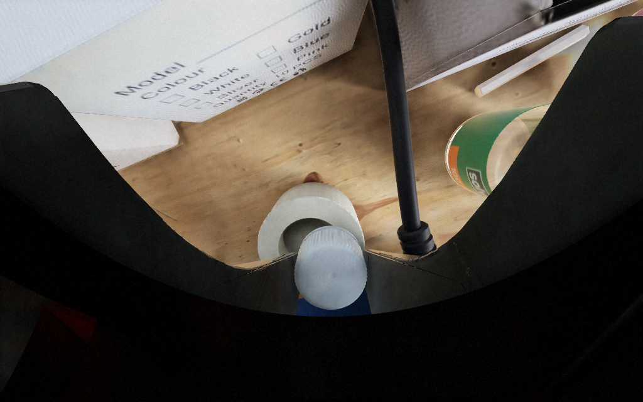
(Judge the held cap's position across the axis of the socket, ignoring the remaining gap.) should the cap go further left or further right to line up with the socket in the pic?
further left
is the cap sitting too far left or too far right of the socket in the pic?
too far right
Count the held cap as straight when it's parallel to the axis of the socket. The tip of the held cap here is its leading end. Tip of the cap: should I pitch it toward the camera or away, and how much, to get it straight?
Toward, 5°
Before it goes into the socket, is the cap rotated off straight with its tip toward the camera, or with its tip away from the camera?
It's rotated with its tip away from the camera.
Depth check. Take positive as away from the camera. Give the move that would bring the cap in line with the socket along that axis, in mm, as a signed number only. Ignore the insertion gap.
-2.3
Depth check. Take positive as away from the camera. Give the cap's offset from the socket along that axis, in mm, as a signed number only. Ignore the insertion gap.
+2.3
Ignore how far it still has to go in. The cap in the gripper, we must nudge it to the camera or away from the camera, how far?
To the camera, 2.3 mm.
